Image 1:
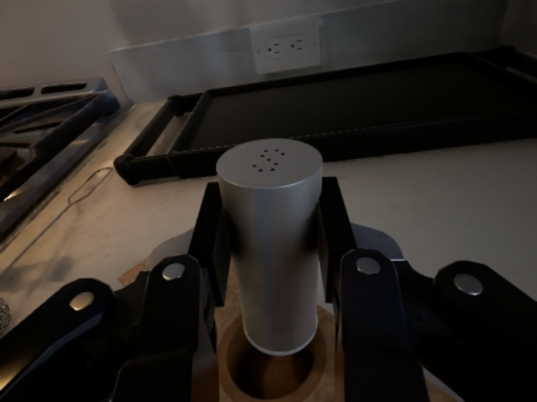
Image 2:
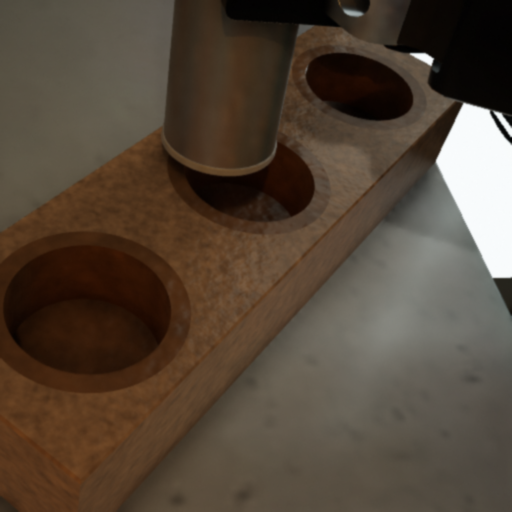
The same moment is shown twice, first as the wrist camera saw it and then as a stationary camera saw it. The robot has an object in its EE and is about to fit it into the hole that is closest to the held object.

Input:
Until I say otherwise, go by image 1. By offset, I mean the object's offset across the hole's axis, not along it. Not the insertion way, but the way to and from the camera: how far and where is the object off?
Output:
8.3 mm too far from the camera
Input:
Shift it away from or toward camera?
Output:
Toward
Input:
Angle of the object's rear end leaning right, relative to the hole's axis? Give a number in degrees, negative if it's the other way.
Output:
5
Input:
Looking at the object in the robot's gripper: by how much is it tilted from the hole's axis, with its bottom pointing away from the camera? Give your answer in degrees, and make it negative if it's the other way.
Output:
-1
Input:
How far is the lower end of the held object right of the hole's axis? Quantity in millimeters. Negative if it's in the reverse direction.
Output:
7.5
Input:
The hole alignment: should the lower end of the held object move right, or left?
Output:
left
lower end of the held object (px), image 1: (280, 320)
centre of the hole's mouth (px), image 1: (270, 350)
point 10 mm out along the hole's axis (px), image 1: (266, 338)
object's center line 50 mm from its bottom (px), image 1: (274, 235)
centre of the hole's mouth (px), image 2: (250, 174)
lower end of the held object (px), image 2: (218, 142)
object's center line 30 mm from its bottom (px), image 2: (233, 46)
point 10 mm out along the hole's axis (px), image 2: (257, 148)
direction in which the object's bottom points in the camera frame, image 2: [-0.15, 0.73, 0.66]
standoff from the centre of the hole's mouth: 7.1 mm
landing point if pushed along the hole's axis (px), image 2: (214, 160)
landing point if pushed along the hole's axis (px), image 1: (282, 328)
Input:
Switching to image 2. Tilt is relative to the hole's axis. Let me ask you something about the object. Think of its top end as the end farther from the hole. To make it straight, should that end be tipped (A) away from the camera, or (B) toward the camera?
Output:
B
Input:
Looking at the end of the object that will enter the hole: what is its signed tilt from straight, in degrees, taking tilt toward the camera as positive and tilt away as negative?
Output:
4°
